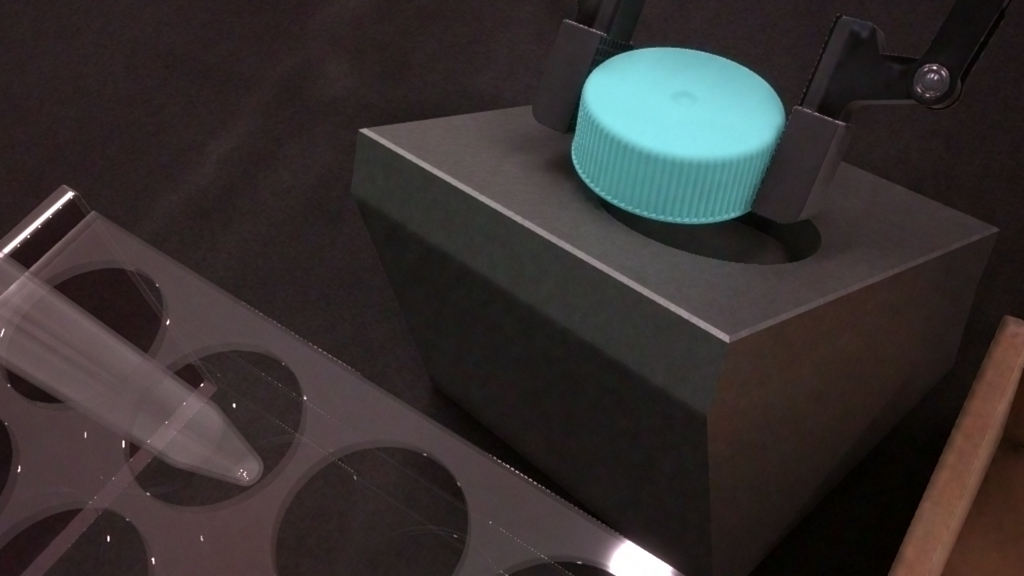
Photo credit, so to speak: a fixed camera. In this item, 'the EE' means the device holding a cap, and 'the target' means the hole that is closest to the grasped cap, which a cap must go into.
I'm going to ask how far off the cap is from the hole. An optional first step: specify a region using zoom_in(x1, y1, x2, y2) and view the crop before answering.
zoom_in(430, 0, 980, 550)
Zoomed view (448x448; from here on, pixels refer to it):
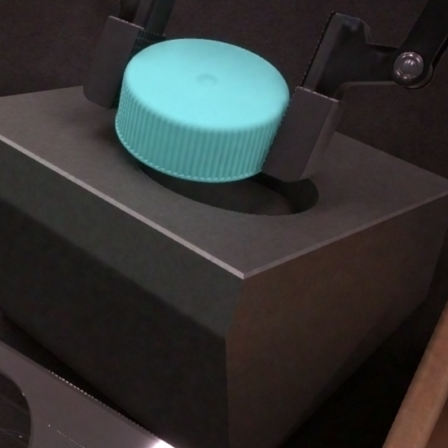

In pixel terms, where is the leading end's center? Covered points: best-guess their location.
[197, 130]

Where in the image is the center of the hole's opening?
[225, 172]

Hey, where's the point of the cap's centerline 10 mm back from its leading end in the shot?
[205, 91]

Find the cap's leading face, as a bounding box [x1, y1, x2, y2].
[115, 84, 279, 182]

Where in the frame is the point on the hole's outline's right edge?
[319, 195]

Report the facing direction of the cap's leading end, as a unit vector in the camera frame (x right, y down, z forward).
[-0.07, 0.74, 0.67]

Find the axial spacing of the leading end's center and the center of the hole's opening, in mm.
7.0

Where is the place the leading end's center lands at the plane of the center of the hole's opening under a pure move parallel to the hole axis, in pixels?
[189, 160]

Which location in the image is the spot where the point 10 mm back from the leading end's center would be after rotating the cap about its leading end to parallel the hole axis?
[208, 86]

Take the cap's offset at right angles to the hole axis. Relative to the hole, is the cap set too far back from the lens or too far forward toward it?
Too far back from the lens, 1.4 mm.

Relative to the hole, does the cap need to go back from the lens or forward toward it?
Forward toward the lens, 1.4 mm.

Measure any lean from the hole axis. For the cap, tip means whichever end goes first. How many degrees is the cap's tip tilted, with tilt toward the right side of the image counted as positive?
2.0°

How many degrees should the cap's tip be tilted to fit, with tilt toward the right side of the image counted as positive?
-2.0°

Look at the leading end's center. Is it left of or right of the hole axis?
Left

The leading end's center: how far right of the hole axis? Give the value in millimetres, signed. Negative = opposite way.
-8.1

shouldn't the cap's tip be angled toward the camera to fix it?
yes

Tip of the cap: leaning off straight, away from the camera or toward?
Away
